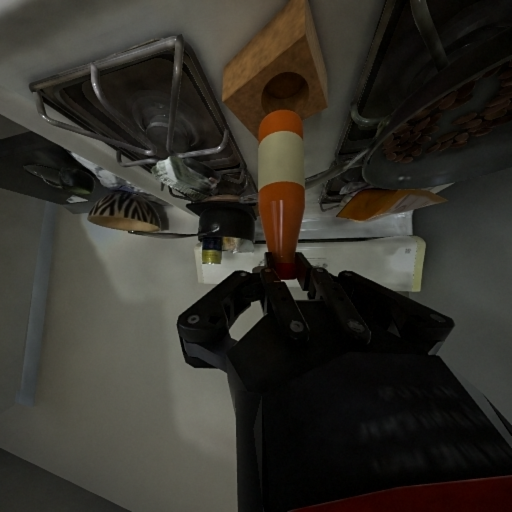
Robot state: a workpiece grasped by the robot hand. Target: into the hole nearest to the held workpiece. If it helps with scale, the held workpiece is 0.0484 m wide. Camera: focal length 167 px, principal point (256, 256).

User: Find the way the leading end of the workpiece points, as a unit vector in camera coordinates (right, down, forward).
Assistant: [0.00, -1.00, 0.10]
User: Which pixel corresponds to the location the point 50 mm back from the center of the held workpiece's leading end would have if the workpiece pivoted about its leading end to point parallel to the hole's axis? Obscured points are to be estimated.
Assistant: (280, 171)
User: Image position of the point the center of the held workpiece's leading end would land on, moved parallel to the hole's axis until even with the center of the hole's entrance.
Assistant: (280, 108)
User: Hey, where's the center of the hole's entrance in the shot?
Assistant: (284, 99)
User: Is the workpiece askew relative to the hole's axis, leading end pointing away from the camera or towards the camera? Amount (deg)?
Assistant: Away, 1 deg
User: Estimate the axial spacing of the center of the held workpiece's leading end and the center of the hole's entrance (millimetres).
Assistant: 24 mm
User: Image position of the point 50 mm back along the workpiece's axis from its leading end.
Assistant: (280, 171)
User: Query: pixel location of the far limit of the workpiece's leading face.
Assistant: (280, 144)
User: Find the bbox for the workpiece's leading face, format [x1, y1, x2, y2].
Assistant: [259, 108, 301, 144]
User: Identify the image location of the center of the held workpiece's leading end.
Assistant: (280, 128)
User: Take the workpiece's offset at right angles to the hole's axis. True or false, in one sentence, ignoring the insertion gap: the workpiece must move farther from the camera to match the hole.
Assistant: False, it must not move farther from the camera.
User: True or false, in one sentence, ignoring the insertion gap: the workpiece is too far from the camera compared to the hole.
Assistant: True, it is too far from the camera.
